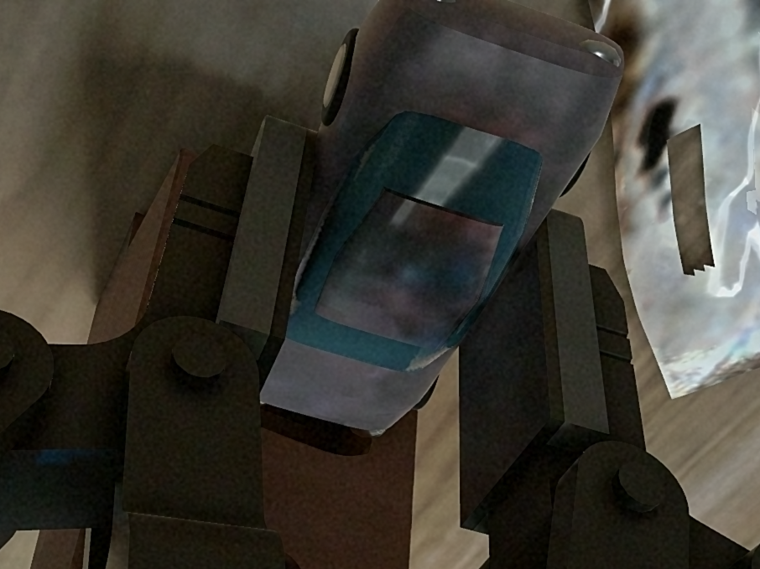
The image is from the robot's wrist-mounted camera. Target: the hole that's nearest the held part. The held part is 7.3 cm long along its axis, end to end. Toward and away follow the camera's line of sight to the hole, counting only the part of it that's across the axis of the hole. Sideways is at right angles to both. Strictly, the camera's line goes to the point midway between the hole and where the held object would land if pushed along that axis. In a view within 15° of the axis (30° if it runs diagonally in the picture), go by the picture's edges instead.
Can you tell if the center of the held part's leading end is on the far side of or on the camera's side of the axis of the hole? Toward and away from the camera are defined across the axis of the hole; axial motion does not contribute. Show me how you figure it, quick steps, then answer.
Leading end at (305, 408), hole at (292, 402)
Gap along the axis ≈ 10.6 mm
Pushed straight in, it lands at (275, 440)
Its miss has a component of 39.2 px towards the camera
Scale that way ≈ 4.66 px/mm
Offset = 39.2 / 4.66 = 8.4 mm
=> Camera's side
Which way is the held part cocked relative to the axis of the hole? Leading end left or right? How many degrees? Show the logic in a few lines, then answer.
Leading end at (305, 408)
50 mm back along its center line: (432, 169)
If it were straight, that would be at (493, 202)
The difference has a component of 67.0 px left
At about 8.47 px/mm, that's 67.0 / 8.47 = 7.9 mm
Its tail end leans asin(7.9 / 50) = 9° that way, so its leading end points right
=> Right, 9°
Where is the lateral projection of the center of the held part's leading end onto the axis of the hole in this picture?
(321, 369)
